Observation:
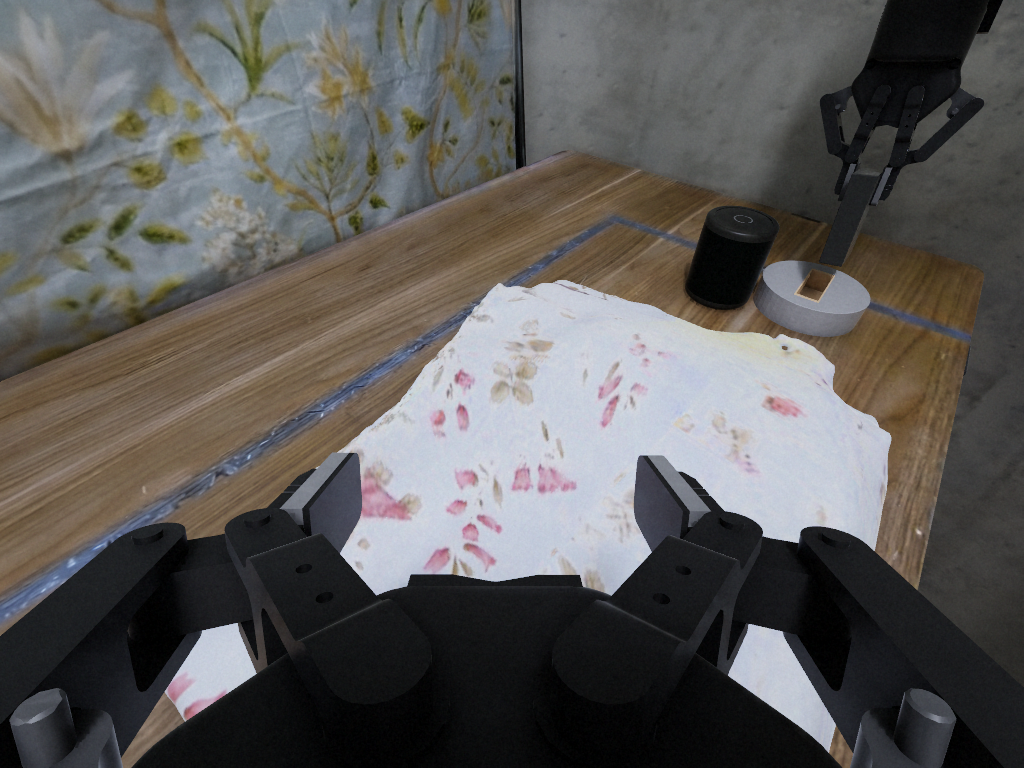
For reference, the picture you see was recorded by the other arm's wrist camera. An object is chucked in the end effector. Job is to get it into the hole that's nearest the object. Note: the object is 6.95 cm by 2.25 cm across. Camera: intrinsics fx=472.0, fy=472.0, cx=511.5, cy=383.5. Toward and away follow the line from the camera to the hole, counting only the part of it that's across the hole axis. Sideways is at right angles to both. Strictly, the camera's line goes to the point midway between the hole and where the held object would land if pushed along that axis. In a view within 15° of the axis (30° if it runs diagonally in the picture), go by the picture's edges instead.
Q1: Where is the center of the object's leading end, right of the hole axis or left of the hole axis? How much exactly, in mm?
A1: 5 mm right

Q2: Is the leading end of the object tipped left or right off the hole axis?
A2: right

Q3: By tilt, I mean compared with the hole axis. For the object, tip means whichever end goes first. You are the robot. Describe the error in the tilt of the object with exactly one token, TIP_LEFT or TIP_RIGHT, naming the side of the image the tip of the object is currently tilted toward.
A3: TIP_RIGHT

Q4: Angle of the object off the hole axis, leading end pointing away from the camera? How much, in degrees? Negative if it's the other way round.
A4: -10

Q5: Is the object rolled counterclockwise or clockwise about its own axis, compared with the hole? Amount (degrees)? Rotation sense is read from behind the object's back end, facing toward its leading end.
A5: 0°
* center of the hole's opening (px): x=815, y=284
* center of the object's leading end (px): x=835, y=258
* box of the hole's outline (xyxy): [796, 270, 833, 300]
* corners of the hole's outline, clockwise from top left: x=812, y=270, x=833, y=276, x=818, y=300, x=796, y=293
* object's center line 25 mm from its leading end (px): x=843, y=236
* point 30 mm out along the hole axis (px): x=827, y=262
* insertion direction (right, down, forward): [-0.02, 0.72, 0.69]
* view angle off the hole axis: 64°
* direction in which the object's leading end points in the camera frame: [-0.03, 0.85, 0.53]
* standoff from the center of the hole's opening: 36 mm
